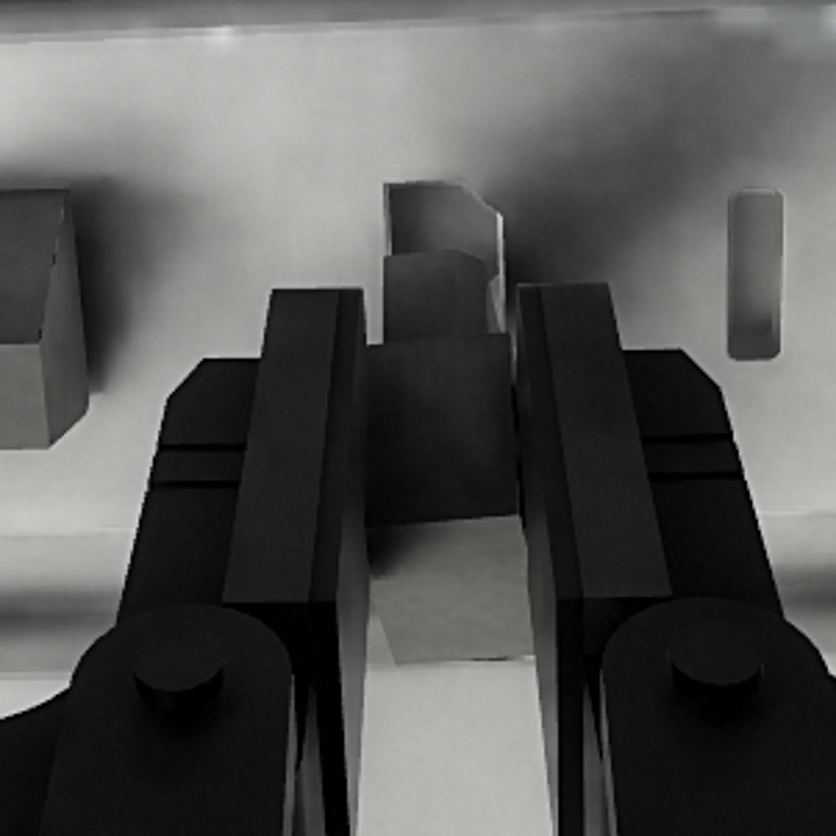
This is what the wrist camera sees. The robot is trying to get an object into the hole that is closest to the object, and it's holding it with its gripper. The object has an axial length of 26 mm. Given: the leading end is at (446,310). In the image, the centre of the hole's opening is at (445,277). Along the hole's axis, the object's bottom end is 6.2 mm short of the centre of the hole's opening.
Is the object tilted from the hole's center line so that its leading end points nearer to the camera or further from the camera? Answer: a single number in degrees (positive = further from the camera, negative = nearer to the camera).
-25

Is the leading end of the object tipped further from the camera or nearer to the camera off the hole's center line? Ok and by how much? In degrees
Nearer, 25°
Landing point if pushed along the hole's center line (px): (445,275)

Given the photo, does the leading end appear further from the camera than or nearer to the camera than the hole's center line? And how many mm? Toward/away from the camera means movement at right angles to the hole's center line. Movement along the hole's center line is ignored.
Nearer, 0.3 mm
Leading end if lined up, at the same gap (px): (447,313)
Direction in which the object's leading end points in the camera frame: [0.01, -0.68, 0.73]
